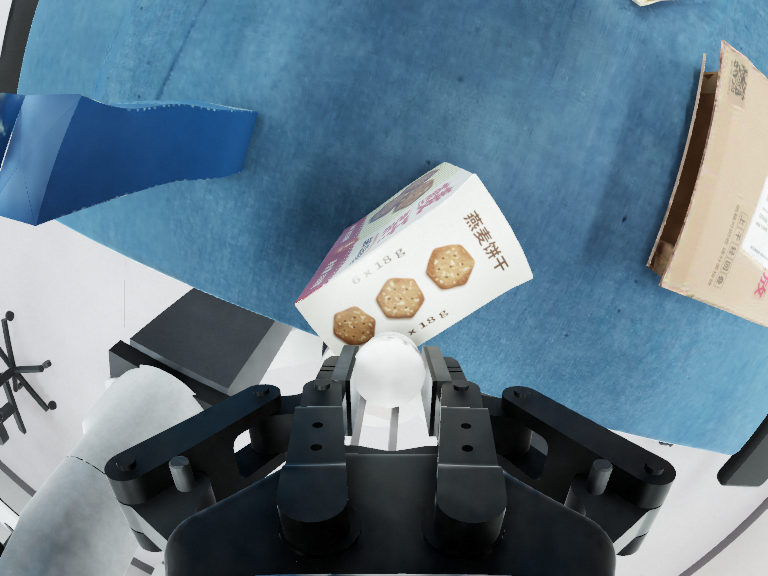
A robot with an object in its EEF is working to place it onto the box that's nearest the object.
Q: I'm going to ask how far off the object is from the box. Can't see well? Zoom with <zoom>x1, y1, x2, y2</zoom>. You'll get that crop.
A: <zoom>300, 230, 510, 440</zoom>
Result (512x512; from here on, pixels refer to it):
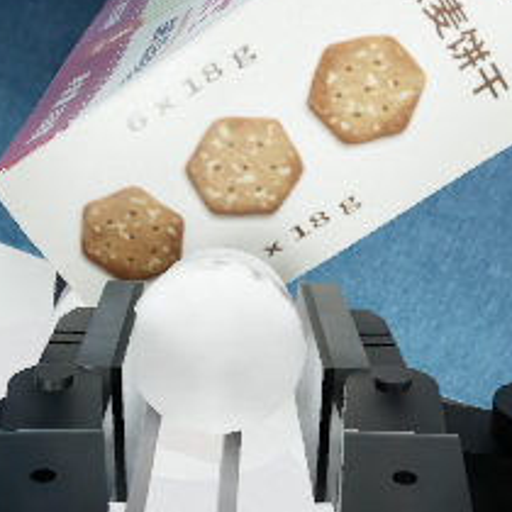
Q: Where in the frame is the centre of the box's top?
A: x=211, y=190
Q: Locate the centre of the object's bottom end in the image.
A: x=221, y=318
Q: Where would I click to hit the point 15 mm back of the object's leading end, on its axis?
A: x=217, y=340
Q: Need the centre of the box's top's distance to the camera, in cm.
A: 15.8 cm
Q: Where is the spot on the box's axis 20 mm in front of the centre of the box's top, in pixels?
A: x=203, y=246
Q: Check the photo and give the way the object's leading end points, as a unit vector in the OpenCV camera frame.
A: [0.06, -0.05, 1.00]
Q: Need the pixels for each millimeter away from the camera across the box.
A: 5.2
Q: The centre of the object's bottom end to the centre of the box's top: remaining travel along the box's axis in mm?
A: 8.5 mm
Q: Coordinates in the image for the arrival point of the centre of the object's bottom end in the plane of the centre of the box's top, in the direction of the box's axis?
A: x=223, y=292
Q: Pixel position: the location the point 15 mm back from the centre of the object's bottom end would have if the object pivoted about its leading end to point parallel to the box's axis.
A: x=215, y=368
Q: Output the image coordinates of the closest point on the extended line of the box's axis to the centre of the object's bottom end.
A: x=208, y=212
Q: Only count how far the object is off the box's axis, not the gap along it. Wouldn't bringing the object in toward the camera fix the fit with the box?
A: Yes
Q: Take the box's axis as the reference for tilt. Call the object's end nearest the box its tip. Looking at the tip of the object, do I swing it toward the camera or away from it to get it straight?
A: Toward
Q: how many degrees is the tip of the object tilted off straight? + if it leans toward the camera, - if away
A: -19°
